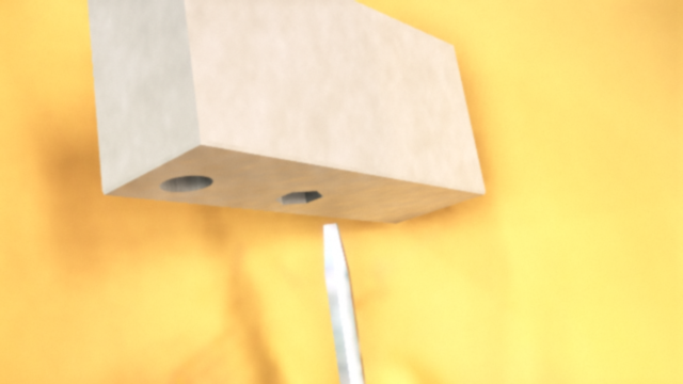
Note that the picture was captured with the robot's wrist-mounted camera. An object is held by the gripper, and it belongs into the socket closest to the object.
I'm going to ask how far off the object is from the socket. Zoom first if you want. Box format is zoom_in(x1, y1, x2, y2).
zoom_in(160, 74, 470, 384)
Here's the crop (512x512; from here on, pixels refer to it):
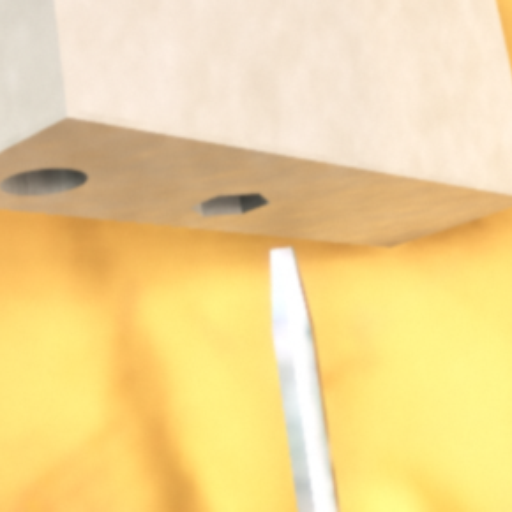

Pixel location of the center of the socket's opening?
(230,205)

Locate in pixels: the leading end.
(281,248)

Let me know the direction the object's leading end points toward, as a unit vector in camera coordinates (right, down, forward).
[-0.14, -0.99, 0.05]

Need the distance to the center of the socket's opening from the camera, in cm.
12.3 cm

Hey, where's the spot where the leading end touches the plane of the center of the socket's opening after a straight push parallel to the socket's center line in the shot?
(272,192)

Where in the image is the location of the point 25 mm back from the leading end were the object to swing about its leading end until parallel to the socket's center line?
(322,504)

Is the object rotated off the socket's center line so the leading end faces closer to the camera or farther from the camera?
Closer

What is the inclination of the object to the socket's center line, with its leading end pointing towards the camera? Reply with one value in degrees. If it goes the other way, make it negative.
12

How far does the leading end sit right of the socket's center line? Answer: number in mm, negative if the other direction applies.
4

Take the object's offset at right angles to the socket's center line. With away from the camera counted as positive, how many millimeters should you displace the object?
2 mm
